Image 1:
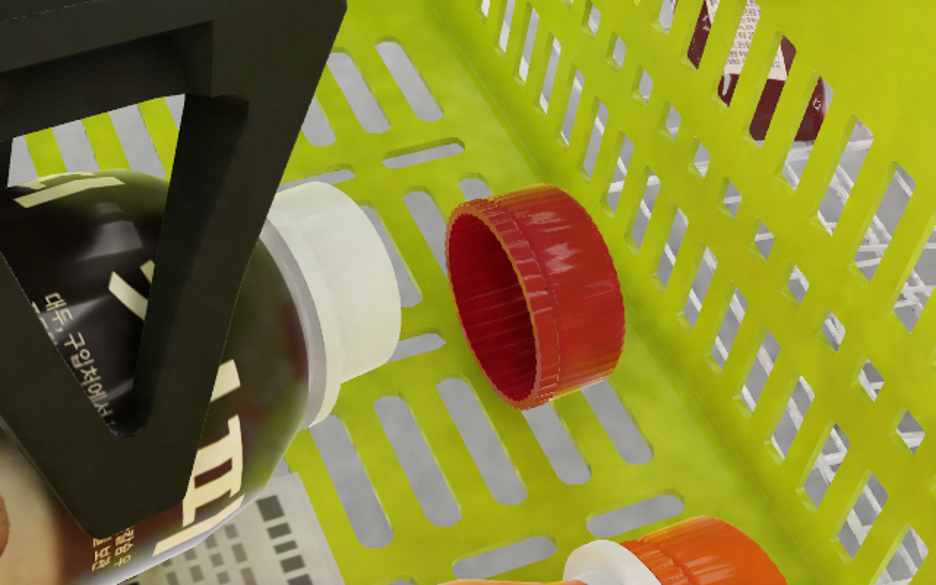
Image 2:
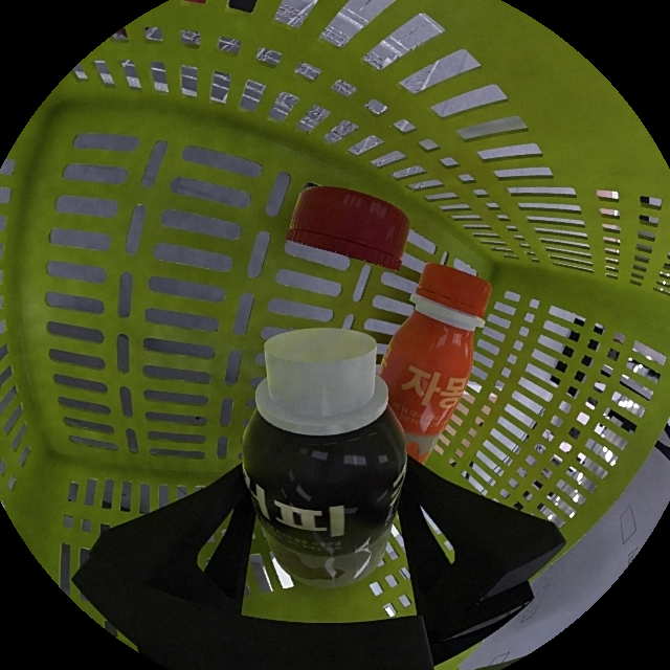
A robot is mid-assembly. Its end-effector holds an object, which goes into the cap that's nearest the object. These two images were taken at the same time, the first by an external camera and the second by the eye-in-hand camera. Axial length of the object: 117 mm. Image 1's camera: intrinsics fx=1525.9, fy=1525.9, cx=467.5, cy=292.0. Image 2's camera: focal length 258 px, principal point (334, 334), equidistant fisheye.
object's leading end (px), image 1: (339, 276)
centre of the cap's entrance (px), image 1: (490, 307)
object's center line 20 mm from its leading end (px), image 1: (242, 314)
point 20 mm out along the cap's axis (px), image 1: (390, 339)
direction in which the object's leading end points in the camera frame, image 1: [0.76, -0.32, 0.57]
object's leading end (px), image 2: (320, 341)
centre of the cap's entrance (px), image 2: (342, 254)
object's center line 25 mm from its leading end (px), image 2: (322, 411)
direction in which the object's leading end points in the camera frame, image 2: [-0.01, -0.96, -0.27]
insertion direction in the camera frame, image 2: [0.26, -0.92, -0.29]
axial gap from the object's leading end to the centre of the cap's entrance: 27 mm
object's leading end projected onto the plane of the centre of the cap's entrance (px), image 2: (344, 254)
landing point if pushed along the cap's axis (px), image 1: (479, 234)
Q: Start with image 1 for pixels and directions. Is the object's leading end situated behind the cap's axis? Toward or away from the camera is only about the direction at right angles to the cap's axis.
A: no
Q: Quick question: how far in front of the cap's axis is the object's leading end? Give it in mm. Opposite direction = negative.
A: 6
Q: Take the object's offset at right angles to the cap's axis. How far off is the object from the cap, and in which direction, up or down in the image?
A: 13 mm up
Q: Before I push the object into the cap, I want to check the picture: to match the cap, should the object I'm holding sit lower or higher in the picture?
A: lower
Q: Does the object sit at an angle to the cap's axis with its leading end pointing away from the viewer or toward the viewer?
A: away
